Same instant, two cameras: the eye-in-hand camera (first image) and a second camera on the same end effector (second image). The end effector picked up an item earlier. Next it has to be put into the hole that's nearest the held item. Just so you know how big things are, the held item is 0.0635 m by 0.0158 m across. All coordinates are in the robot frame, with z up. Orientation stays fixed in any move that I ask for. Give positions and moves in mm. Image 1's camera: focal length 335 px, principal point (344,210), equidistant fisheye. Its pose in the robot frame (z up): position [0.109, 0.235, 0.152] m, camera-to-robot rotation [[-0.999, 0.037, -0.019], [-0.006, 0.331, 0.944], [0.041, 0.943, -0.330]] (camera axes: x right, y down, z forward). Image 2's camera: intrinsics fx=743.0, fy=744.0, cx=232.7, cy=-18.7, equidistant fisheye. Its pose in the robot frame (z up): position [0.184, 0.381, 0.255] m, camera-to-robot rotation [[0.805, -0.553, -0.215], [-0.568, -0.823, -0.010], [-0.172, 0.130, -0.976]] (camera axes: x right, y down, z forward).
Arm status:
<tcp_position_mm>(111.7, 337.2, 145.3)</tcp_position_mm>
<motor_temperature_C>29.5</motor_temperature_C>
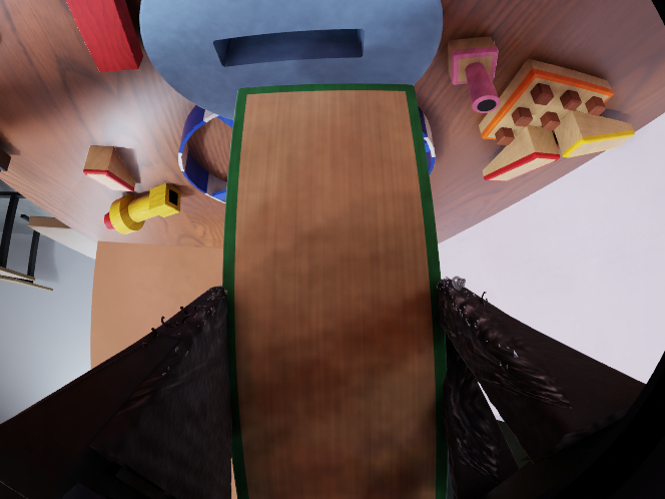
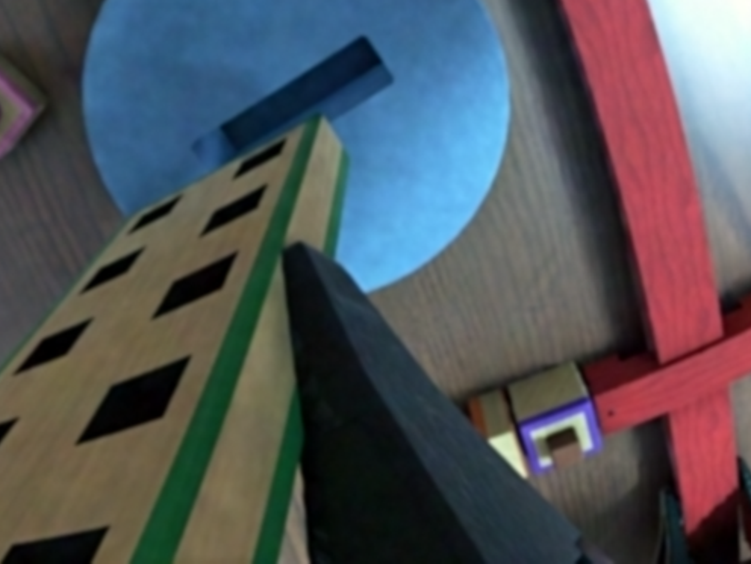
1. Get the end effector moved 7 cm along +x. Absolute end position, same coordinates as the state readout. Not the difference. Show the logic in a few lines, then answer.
Now at (111.7, 337.2, 145.3)
Move by (70.0, 0.0, 0.0)
x: 111.7 + 70.0 = 181.7
y: 337.2 + 0.0 = 337.2
z: 145.3 + 0.0 = 145.3
Answer: (181.7, 337.2, 145.3)
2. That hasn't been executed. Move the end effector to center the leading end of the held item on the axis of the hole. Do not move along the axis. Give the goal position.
(127.9, 340.5, 145.3)
